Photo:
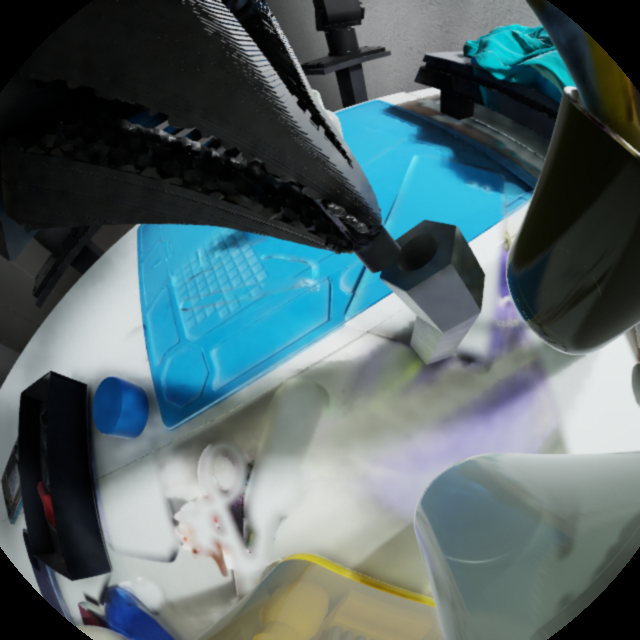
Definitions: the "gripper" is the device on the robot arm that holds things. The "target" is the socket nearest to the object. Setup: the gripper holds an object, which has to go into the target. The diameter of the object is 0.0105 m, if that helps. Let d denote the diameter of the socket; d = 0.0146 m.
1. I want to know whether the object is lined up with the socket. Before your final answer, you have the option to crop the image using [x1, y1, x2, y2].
[320, 200, 470, 350]
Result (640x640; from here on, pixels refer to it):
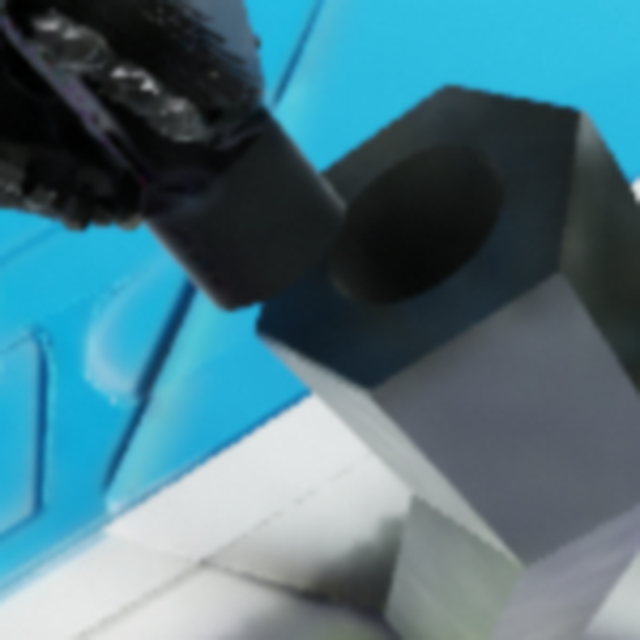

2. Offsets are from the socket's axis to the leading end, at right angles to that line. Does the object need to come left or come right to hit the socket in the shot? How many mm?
Right, 8.3 mm

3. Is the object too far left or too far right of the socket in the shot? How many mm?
Left, 8.3 mm

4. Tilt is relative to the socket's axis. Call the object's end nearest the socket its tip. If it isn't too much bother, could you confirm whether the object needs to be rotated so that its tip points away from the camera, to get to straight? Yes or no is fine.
Yes

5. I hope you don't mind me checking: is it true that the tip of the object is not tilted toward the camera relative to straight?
No

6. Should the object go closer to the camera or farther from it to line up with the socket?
Farther
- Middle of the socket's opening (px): x=413, y=221
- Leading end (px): x=277, y=253
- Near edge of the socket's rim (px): x=460, y=269
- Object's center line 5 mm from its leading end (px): x=229, y=195
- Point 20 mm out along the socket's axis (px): x=238, y=20
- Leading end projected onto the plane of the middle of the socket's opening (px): x=353, y=333
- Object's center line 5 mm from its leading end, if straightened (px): x=229, y=203
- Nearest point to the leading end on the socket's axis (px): x=344, y=138
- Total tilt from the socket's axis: 10 degrees
